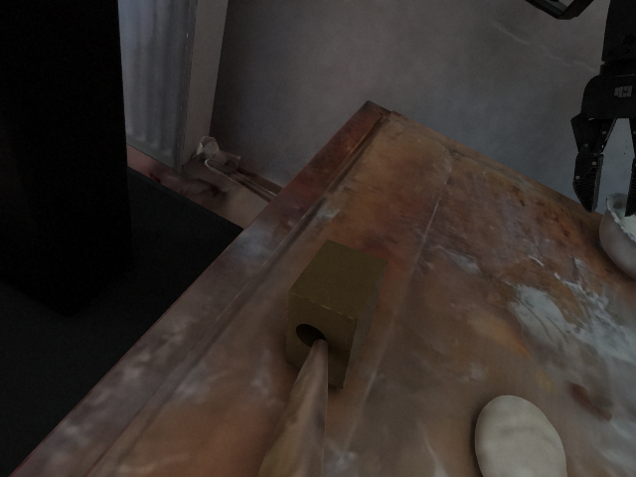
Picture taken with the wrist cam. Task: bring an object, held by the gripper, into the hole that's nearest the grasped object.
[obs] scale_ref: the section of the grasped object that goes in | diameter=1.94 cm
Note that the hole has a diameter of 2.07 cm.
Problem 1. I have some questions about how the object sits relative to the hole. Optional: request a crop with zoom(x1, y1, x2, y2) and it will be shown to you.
zoom(200, 290, 380, 470)
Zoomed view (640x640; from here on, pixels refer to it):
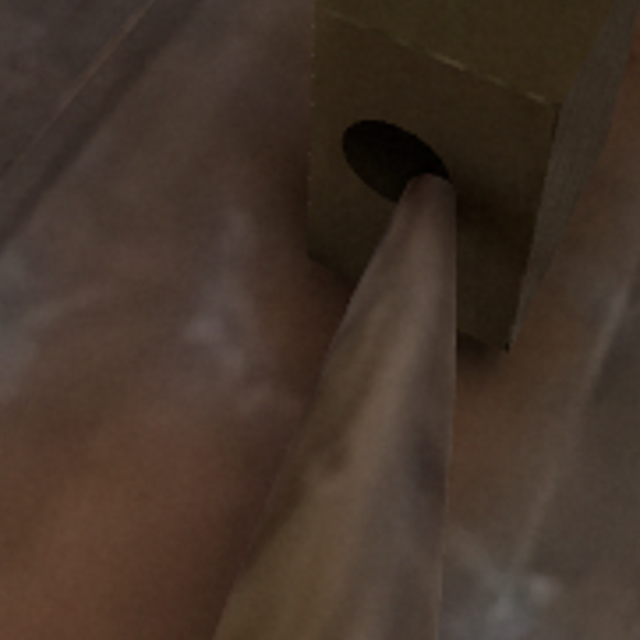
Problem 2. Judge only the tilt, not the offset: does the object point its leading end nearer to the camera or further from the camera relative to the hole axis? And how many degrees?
12° further
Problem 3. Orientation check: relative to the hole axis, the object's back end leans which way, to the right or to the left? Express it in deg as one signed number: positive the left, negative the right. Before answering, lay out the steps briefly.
Leading end at (433, 184)
50 mm back along its center line: (372, 446)
If it were straight, that would be at (284, 443)
The difference has a component of 74.8 px to the right
At about 7.23 px/mm, that's 74.8 / 7.23 = 10.3 mm
Its back end leans asin(10.3 / 50) = 12° that way, so its leading end points to the left
So: -12
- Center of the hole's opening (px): (395, 165)
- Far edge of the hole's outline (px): (379, 194)
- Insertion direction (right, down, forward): [0.43, -0.55, 0.72]
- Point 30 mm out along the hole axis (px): (309, 306)
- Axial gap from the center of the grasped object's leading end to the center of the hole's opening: 0.4 mm
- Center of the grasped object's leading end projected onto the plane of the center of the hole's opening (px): (434, 182)
